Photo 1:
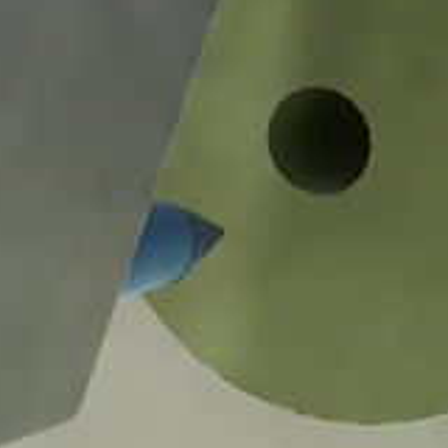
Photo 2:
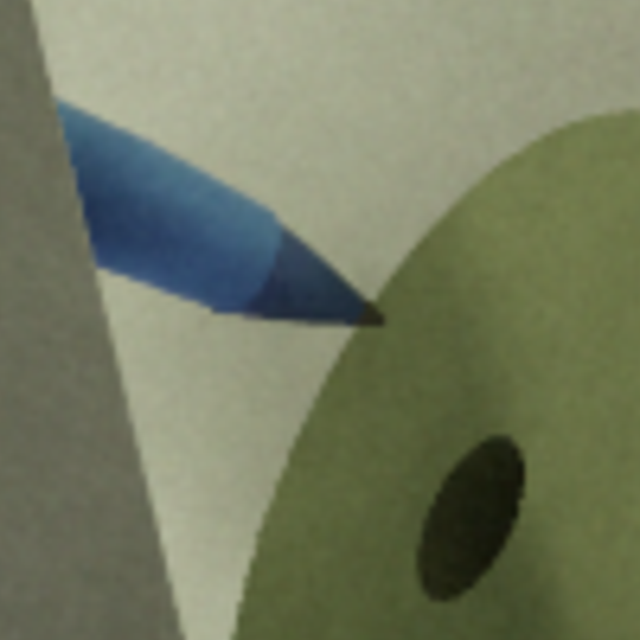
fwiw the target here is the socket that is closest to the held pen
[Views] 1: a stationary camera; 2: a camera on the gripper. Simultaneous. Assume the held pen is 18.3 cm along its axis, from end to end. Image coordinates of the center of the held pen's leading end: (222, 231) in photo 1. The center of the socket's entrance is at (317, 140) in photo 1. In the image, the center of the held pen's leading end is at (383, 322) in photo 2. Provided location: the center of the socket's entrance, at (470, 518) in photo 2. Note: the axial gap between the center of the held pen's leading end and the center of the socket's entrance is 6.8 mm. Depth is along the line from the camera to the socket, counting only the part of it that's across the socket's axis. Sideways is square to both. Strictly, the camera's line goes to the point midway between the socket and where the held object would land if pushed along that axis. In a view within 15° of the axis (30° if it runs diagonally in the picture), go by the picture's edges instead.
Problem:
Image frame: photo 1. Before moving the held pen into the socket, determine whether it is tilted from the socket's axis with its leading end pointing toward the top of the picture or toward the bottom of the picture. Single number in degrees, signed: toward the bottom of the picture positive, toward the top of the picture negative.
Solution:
5

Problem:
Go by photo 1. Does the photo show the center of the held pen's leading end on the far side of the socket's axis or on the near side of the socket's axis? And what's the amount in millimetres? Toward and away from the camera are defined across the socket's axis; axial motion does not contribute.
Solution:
Far side, 7 mm

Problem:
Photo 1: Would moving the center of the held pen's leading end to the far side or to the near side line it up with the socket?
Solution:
Near side
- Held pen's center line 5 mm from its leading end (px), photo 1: (190, 237)
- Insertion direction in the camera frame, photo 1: [0.49, 0.01, 0.87]
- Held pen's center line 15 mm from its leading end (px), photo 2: (145, 217)
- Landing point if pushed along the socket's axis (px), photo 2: (491, 373)
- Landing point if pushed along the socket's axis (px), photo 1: (260, 217)
